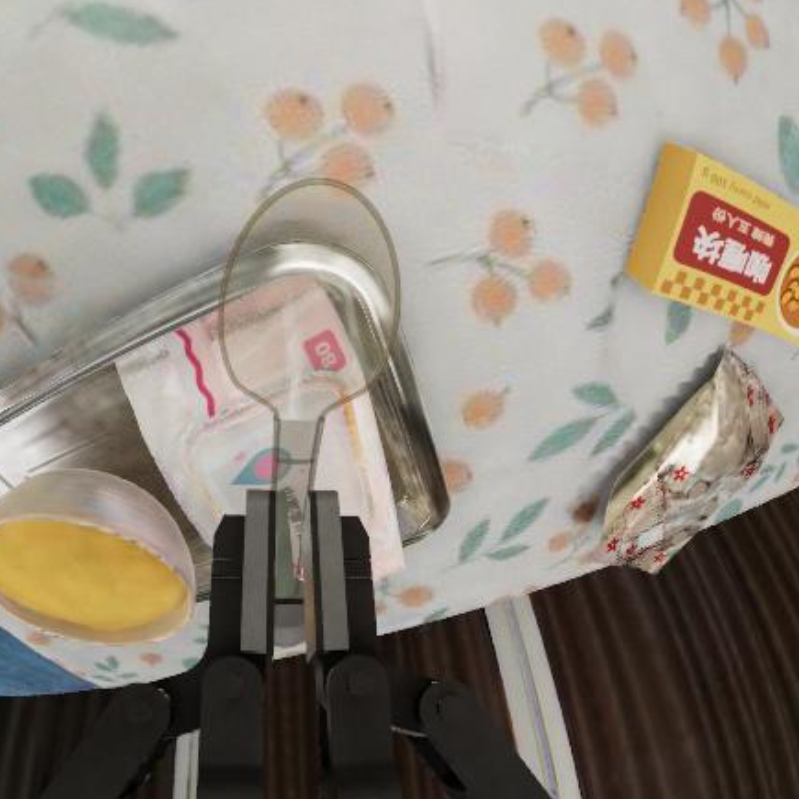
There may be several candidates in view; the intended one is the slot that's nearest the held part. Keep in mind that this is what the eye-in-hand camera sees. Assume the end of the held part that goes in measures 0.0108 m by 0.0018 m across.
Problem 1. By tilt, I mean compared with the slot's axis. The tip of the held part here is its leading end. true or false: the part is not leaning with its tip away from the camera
false
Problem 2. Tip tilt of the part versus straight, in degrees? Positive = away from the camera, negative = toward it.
+7°
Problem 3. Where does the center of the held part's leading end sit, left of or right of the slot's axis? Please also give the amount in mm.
Left, 2 mm
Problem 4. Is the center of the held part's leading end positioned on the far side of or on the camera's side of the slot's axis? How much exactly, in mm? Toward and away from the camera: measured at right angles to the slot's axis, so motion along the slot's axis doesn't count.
0 mm
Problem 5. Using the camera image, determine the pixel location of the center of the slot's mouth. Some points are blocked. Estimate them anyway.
[286, 601]
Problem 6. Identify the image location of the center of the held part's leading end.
[281, 597]
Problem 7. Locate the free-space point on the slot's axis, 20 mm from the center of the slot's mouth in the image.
[290, 568]
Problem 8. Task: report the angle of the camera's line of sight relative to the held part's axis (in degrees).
24 deg
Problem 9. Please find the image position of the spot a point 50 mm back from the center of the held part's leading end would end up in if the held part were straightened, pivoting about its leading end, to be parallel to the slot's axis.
[290, 496]
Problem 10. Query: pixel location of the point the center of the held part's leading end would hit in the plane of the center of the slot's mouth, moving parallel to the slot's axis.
[280, 599]
